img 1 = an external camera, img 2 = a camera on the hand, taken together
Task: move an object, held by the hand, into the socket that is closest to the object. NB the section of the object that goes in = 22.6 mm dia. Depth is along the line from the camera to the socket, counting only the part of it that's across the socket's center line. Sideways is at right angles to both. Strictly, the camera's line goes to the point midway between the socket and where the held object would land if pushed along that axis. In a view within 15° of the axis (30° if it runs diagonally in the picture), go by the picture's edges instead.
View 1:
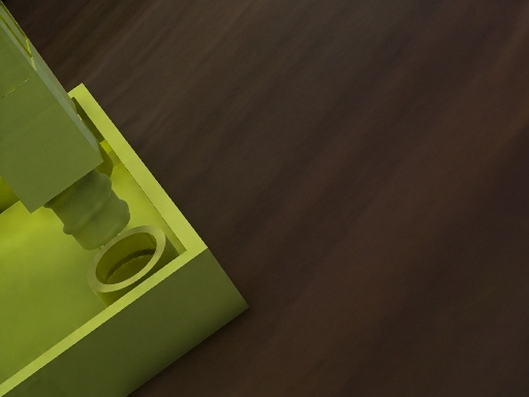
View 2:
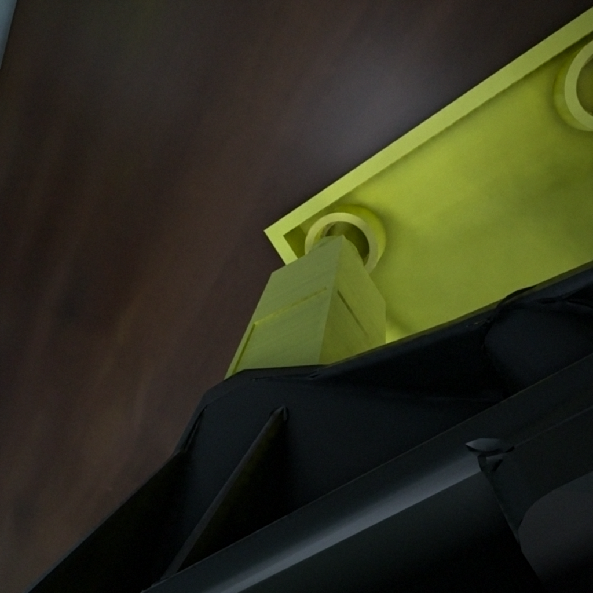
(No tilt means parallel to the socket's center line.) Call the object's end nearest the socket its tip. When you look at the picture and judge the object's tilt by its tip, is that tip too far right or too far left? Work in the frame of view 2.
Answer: The tip is too far left.
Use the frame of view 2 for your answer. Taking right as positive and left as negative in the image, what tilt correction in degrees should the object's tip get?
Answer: 8°
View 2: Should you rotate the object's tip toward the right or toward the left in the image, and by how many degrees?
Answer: Toward the right, 8°
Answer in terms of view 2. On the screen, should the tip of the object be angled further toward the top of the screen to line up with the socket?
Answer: No
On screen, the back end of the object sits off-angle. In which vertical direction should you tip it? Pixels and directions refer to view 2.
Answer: Up
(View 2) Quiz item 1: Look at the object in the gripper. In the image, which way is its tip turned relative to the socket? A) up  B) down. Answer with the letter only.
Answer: A
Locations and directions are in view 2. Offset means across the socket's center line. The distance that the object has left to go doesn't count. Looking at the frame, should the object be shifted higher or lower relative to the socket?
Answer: Higher
